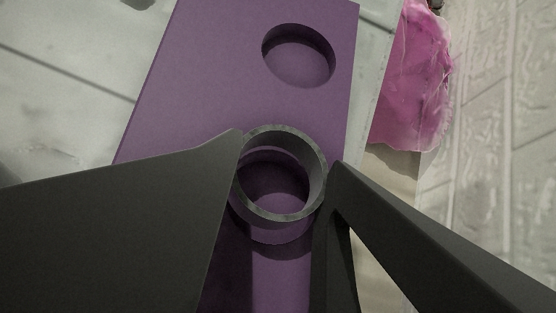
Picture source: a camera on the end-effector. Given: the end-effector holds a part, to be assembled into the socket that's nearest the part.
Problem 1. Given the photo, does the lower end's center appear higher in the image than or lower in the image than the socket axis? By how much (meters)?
0.003 m higher

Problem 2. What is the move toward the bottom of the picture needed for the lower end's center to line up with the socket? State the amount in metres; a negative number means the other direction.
0.003
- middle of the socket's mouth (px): (272, 196)
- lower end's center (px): (271, 183)
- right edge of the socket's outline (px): (317, 200)
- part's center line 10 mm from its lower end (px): (280, 171)
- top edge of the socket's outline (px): (272, 153)
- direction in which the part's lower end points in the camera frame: [-0.25, 0.37, 0.89]
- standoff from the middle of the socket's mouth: 0.003 m
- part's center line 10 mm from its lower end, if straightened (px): (280, 171)
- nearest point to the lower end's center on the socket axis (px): (275, 193)
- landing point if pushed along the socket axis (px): (268, 186)
